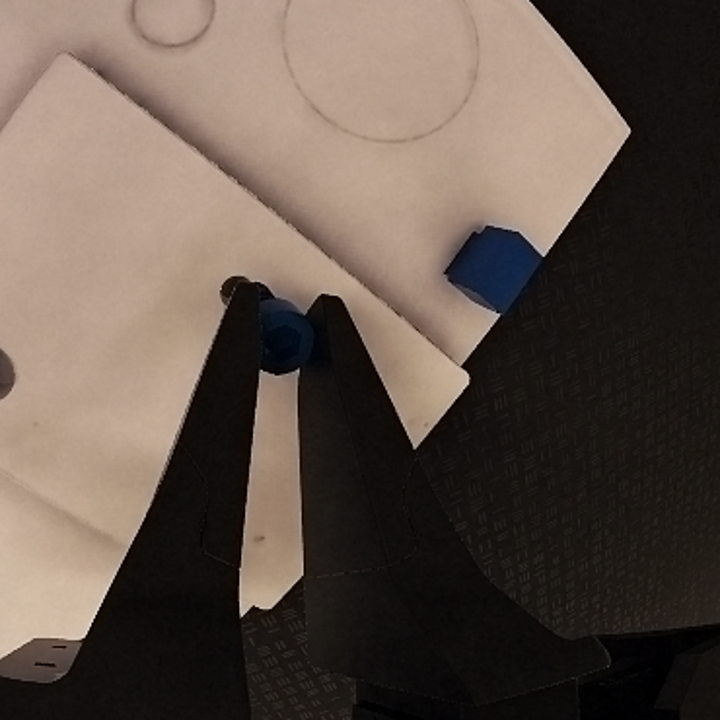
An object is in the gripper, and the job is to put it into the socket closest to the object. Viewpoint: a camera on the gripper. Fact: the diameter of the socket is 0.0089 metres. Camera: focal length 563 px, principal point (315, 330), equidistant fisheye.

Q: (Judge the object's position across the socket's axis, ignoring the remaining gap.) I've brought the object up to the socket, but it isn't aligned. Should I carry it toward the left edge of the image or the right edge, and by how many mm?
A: The left edge, 1.6 mm
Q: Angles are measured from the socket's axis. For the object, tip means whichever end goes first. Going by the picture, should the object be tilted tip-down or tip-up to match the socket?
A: tip-down
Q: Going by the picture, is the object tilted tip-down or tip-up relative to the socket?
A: tip-up
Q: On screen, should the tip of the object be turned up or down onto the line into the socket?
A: down
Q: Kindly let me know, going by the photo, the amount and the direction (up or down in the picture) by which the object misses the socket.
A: Up, 2.7 mm
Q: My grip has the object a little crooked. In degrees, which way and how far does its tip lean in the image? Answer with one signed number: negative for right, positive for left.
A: 3°
